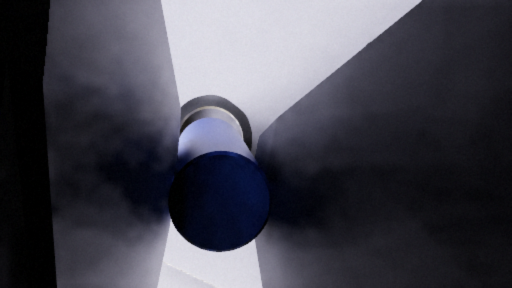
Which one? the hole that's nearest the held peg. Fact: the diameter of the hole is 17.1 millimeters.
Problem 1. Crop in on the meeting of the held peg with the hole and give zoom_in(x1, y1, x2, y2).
zoom_in(150, 60, 300, 210)
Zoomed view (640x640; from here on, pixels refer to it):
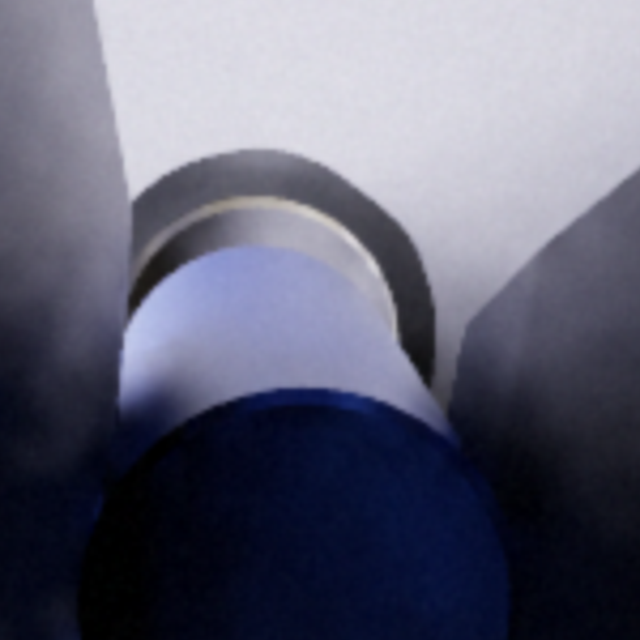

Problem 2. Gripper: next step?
Swing the held peg's upper end 3.1° to the left and 10.2° toward the top of the picture, pivoting on its leading end. Shift the held peg 2.8 mm toward the top of the picture. Then slide it straight in.

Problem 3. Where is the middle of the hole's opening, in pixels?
[254, 338]

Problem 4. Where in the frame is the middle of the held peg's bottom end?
[257, 383]

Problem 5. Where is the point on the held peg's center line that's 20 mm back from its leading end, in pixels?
[271, 452]

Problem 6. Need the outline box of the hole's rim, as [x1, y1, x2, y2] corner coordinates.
[110, 196, 398, 481]

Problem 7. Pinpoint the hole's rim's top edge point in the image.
[255, 194]

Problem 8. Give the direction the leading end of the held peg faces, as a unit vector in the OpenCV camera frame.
[-0.12, -0.15, 0.98]

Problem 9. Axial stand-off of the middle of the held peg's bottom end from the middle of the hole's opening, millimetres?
Unclear from nearly end-on: roughly 4 to 19 mm. A side view would help.

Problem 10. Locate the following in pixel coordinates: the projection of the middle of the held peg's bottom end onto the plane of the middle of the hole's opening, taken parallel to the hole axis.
[260, 385]

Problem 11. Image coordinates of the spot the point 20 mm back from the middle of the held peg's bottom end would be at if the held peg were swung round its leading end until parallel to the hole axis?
[248, 378]
